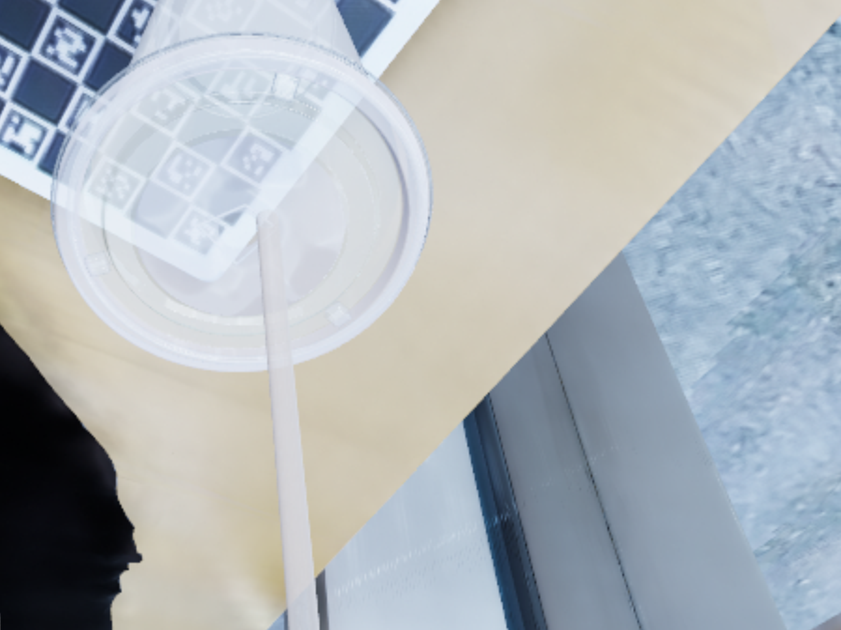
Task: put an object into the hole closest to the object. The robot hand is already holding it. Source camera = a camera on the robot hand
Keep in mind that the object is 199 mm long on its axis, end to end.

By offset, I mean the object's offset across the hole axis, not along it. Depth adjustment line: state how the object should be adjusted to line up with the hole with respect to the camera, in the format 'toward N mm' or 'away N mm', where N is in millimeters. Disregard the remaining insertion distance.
away 6.8 mm
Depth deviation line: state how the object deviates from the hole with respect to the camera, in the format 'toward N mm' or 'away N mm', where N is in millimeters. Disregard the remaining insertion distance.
toward 6.8 mm
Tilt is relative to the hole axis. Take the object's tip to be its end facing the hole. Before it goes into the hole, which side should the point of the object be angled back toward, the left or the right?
It should be angled back toward the right.
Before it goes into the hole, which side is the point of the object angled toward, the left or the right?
It's angled toward the left.
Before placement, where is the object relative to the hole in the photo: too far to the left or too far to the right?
It's too far to the right.
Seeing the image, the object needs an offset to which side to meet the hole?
The left
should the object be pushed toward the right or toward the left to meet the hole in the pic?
toward the left
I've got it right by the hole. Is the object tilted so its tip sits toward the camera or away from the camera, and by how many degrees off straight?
Tip toward the camera, 6°
